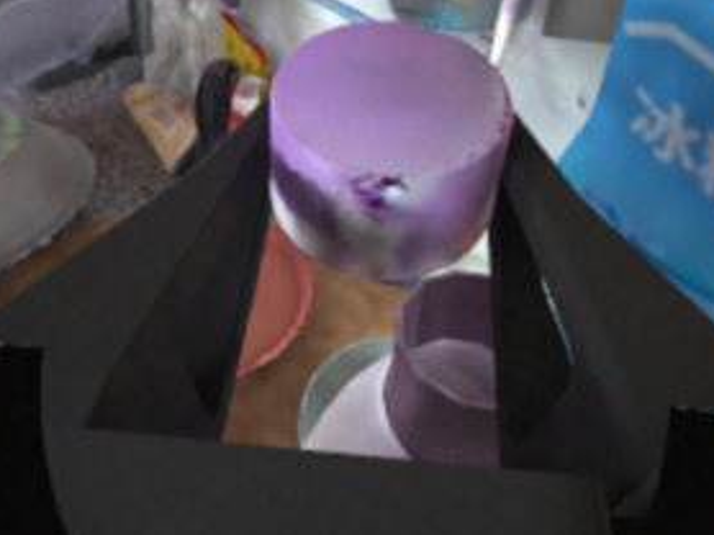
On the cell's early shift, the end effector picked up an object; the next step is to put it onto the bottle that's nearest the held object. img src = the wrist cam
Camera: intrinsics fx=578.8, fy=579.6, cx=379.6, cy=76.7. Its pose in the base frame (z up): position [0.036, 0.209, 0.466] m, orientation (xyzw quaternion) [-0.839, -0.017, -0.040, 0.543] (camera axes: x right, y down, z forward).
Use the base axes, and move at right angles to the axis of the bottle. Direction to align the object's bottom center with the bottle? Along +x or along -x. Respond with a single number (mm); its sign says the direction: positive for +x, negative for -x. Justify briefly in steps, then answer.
Move right ≈ 27.7 mm, along [0.98, -0.21, 0.00]
Move farther from the camera ≈ 3.1 mm, along [0.21, 0.98, 0.00]
x: 27.7 × 0.98 + 3.1 × 0.21 = 27.8 mm
Answer: 27.8
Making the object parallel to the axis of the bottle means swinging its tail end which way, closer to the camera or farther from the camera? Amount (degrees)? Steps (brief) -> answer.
If it were straight, the object would be seen about 56° from end-on
It's seen about 41° from end-on
Its tail end leans 56 - 41 = 15° closer to the camera, so its bottom points farther from the camera
Answer: farther, 15°
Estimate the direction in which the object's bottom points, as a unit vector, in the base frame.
[0.02, 0.26, -0.96]
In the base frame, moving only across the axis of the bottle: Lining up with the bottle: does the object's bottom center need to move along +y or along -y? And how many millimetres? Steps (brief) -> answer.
Move right ≈ 27.7 mm, along [0.98, -0.21, 0.00]
Move farther from the camera ≈ 3.1 mm, along [0.21, 0.98, 0.00]
y: 27.7 × -0.21 + 3.1 × 0.98 = -2.8 mm
Answer: -y, 2.8 mm
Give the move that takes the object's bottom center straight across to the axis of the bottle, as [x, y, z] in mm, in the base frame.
[27.8, -2.7, 0.0]
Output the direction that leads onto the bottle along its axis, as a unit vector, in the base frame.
[0.00, 0.00, -1.00]
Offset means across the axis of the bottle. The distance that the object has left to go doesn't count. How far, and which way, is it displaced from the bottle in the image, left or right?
27.7 mm left
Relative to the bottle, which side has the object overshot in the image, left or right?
Left
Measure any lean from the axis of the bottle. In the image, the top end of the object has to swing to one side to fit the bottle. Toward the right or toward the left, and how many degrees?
Toward the left, 2°
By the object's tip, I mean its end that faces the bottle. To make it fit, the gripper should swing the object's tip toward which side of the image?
Right
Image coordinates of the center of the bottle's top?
(480, 331)
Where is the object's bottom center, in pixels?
(382, 181)
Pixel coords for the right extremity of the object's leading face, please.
(493, 204)
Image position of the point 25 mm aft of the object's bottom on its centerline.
(392, 96)
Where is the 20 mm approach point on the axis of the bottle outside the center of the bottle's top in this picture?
(493, 269)
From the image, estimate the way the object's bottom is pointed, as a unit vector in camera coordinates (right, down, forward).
[-0.07, 0.77, 0.63]
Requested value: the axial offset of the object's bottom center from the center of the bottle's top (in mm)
40.6 mm
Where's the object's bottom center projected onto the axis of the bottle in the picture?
(509, 196)
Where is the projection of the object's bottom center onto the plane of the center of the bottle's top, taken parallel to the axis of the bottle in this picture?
(368, 317)
